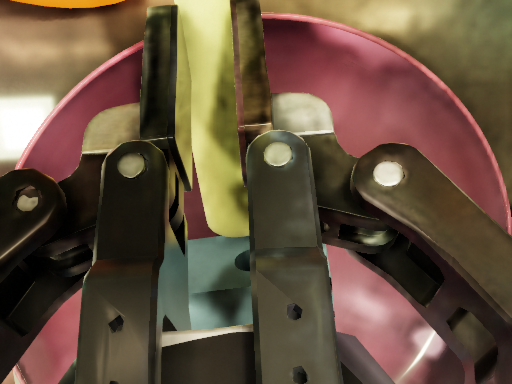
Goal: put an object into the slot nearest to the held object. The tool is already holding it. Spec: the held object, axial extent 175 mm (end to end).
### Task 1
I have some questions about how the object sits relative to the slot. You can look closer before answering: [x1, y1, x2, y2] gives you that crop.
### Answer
[120, 30, 390, 300]
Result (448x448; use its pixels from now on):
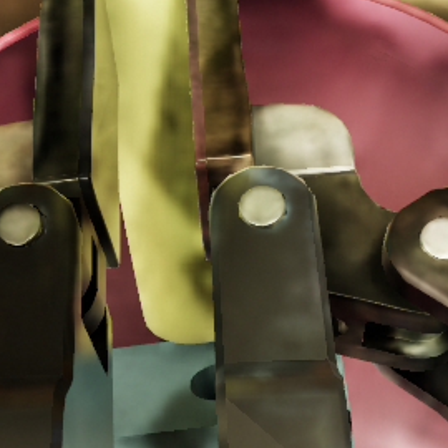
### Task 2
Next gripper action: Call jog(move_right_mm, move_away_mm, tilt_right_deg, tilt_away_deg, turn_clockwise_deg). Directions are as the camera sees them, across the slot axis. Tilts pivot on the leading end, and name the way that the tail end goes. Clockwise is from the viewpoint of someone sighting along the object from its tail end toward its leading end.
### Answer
jog(6.3, -9.8, -4, -3, 0)
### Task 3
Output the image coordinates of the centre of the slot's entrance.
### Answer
[243, 378]
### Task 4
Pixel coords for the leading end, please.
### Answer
[200, 338]
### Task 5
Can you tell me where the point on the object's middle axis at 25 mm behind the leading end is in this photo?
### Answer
[185, 245]
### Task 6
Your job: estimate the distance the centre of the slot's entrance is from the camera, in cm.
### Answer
17.7 cm
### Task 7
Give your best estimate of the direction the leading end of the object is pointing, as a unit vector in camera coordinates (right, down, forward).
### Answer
[0.09, 0.73, 0.68]
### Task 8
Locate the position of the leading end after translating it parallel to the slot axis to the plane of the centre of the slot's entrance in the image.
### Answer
[202, 347]
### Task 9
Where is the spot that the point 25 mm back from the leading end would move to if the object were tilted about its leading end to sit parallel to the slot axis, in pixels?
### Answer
[176, 253]
